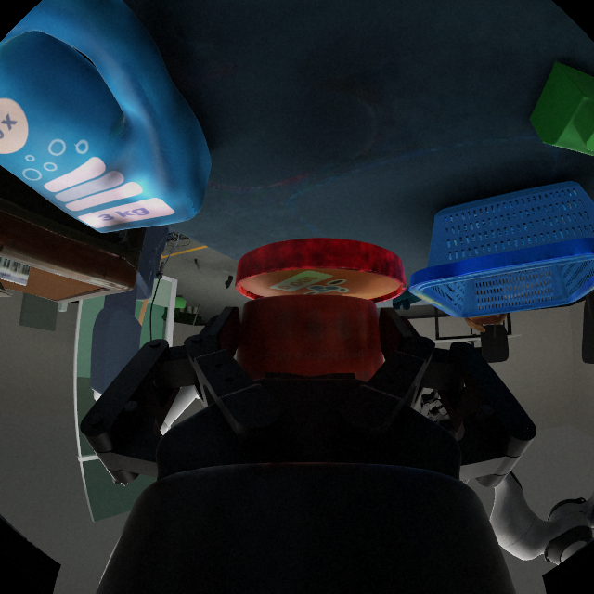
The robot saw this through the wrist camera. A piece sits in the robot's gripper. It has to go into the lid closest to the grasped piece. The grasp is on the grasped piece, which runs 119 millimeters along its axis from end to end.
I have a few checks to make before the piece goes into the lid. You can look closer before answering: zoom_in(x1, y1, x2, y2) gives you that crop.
zoom_in(150, 110, 480, 440)
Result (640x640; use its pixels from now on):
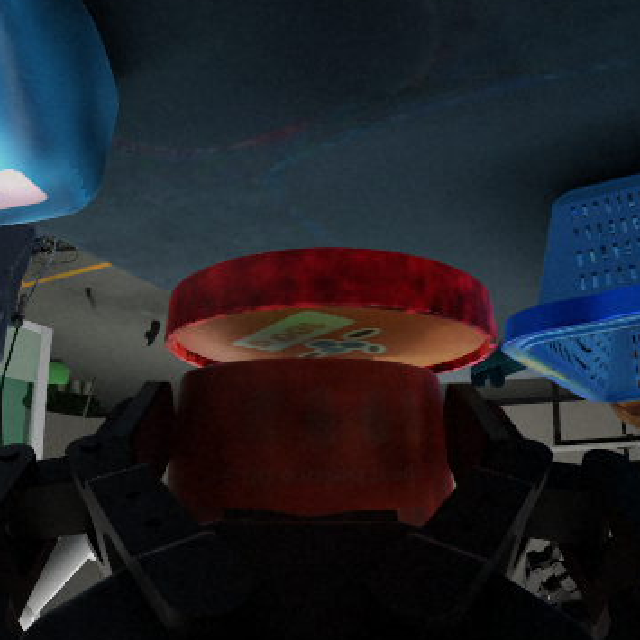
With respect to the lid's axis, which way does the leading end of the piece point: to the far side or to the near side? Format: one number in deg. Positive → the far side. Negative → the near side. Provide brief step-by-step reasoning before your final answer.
If it were straight, the piece would be seen about 80° from end-on
It's seen about 82° from end-on
Its tail end leans 82 - 80 = 2° to the far side, so its leading end points to the near side
Final answer: -2
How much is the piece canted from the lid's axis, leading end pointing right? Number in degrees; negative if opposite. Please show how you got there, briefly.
Leading end at (309, 379)
30 mm back along its center line: (309, 472)
If it were straight, that would be at (308, 472)
The difference has a component of 1.5 px right
At about 3.13 px/mm, that's 1.5 / 3.13 = 0.5 mm
Its tail end leans asin(0.5 / 30) = 1° that way, so its leading end points left
Final answer: -1
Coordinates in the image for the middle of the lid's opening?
(330, 355)
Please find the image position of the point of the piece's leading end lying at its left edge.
(185, 380)
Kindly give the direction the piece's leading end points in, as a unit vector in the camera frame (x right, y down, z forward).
[0.01, -0.98, 0.17]
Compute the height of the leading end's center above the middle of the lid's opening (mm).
10.7 mm
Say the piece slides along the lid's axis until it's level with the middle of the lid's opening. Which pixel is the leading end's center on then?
(310, 347)
